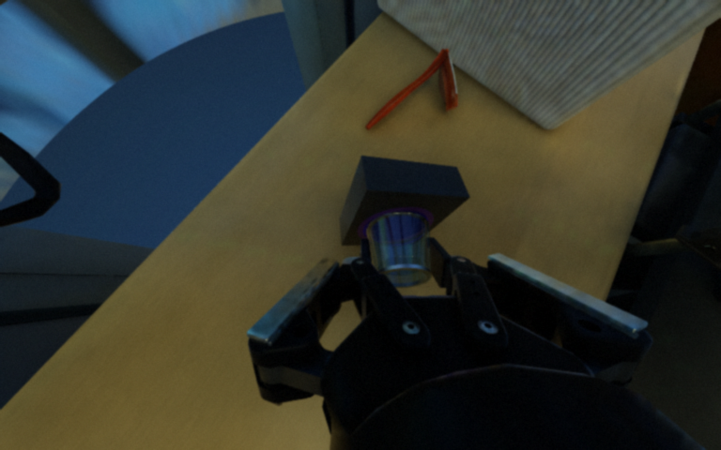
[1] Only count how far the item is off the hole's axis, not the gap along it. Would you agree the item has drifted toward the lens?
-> Yes
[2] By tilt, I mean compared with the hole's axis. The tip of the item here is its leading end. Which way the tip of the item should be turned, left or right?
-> It should be turned to the left.
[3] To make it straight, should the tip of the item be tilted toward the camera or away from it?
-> The tip should be tilted 8° toward the camera.
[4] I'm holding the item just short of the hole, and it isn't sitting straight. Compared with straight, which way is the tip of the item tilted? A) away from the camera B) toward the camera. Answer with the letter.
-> A
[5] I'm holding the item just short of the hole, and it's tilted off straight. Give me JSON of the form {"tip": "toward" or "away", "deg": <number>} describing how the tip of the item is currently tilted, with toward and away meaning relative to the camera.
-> {"tip": "away", "deg": 8}
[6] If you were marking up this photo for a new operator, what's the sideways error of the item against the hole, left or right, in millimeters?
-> Right, 1.4 mm
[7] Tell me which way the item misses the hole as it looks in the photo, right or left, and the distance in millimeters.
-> Right, 1.4 millimeters
